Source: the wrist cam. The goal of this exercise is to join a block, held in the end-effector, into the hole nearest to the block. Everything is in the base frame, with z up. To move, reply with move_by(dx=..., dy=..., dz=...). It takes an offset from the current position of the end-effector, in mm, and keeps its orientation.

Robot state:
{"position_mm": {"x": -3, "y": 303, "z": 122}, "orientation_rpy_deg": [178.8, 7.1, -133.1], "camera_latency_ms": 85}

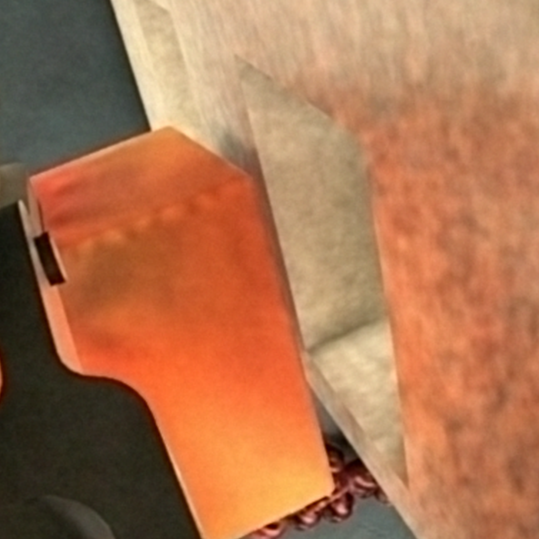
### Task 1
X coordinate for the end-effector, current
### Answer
-3 mm
